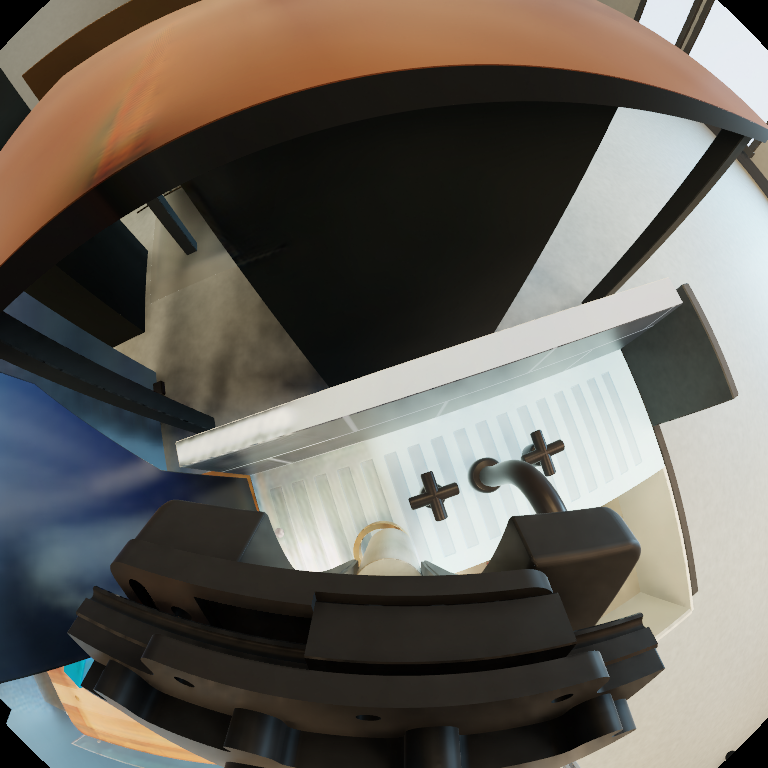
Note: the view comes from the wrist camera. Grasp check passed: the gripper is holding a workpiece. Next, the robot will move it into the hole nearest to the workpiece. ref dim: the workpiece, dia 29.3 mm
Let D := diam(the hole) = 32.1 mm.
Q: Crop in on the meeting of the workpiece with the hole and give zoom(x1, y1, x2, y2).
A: zoom(330, 500, 450, 620)
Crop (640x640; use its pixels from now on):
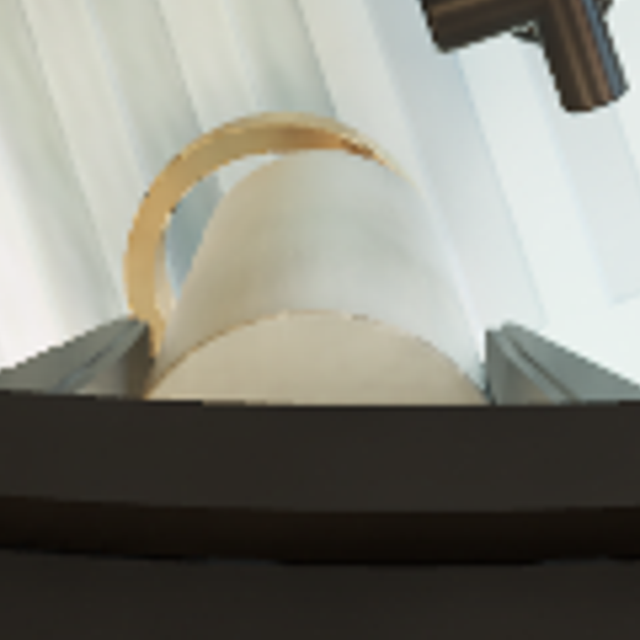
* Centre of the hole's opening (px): (281, 275)
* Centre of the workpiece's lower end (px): (322, 267)
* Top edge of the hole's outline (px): (281, 152)
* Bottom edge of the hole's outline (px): (281, 394)
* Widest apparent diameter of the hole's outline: 254 px
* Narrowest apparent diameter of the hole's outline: 239 px
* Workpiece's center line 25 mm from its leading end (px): (321, 312)
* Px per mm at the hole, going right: 7.8
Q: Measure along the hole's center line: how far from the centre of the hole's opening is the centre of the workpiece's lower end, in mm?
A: Hard to tell when looking along the axis: about 5 to 31 mm. A side view would settle it.
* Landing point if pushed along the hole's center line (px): (323, 243)
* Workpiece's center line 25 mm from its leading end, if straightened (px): (320, 309)
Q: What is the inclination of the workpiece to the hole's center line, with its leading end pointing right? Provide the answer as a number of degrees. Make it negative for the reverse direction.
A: -0.2
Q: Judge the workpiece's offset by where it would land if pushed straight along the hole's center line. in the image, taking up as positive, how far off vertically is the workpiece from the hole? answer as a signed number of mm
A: +4.2 mm
